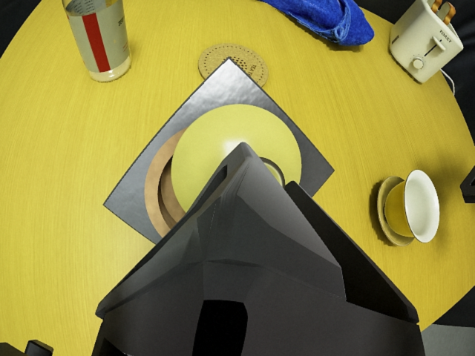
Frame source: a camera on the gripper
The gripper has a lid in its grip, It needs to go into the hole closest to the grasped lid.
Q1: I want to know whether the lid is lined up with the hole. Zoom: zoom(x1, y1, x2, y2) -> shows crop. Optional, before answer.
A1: zoom(90, 60, 360, 330)
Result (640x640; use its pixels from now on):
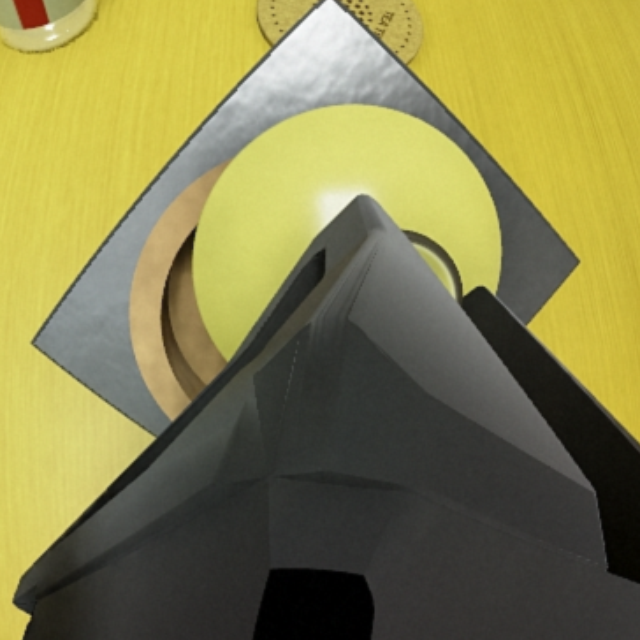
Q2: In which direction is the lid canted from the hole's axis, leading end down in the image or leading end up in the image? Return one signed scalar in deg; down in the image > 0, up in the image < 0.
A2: 0
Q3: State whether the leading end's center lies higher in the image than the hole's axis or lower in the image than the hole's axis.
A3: higher
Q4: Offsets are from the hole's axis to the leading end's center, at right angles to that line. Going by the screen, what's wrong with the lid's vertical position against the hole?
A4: It's high
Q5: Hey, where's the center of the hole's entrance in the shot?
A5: (307, 322)
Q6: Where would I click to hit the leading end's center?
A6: (354, 266)
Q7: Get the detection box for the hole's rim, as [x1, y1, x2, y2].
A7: [161, 175, 445, 448]
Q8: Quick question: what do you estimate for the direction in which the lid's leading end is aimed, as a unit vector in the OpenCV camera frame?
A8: [-0.21, -0.24, 0.95]
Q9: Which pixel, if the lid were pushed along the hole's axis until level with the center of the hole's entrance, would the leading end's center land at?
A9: (343, 255)
